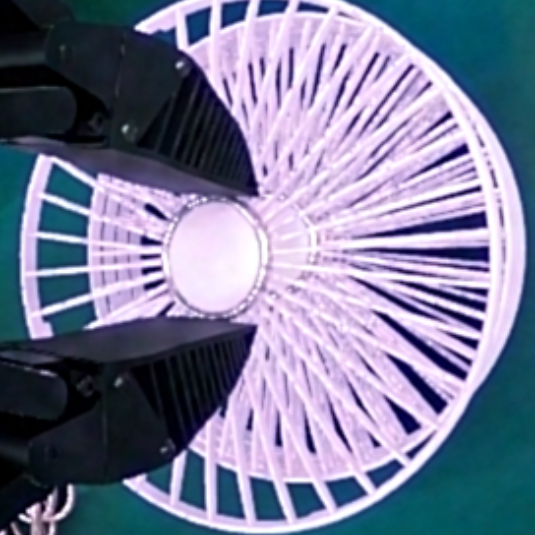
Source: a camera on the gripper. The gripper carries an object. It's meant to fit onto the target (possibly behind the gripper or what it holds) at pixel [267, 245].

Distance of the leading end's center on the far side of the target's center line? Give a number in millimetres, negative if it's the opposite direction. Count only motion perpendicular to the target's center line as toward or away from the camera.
-1.7

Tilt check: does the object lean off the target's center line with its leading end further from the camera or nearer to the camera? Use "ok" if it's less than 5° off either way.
ok
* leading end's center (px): [234, 258]
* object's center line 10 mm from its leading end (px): [215, 257]
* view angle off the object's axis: 29°
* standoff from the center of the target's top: 22.9 mm
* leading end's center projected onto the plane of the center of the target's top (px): [272, 258]
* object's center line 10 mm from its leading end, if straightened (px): [216, 257]
